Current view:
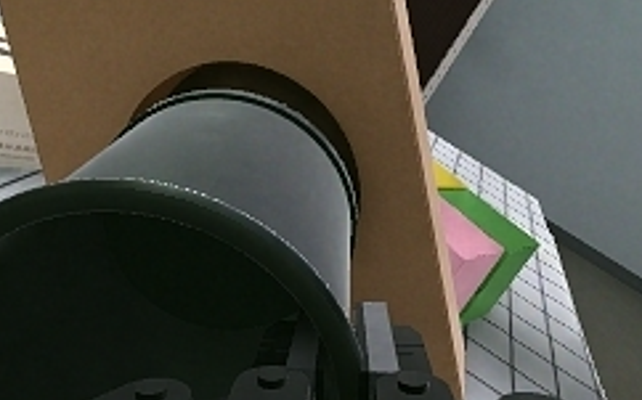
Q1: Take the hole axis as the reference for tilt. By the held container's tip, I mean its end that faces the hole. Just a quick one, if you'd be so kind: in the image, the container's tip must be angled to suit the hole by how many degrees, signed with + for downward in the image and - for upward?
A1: +4°
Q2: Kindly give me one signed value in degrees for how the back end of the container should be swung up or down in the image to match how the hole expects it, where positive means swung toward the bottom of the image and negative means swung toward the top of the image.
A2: -4°
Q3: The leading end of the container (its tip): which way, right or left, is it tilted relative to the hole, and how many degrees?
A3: Left, 9°
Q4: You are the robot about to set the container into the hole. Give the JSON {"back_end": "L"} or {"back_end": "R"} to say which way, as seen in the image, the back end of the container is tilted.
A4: {"back_end": "R"}
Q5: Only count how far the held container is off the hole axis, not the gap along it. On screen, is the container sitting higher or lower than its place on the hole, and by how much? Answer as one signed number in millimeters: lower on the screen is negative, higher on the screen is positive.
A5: -6 mm
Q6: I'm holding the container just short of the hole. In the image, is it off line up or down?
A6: down
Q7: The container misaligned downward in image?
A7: Yes
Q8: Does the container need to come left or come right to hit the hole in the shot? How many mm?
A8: Left, 1 mm
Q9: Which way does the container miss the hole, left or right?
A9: right
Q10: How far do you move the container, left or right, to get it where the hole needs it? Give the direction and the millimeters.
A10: 1 mm left
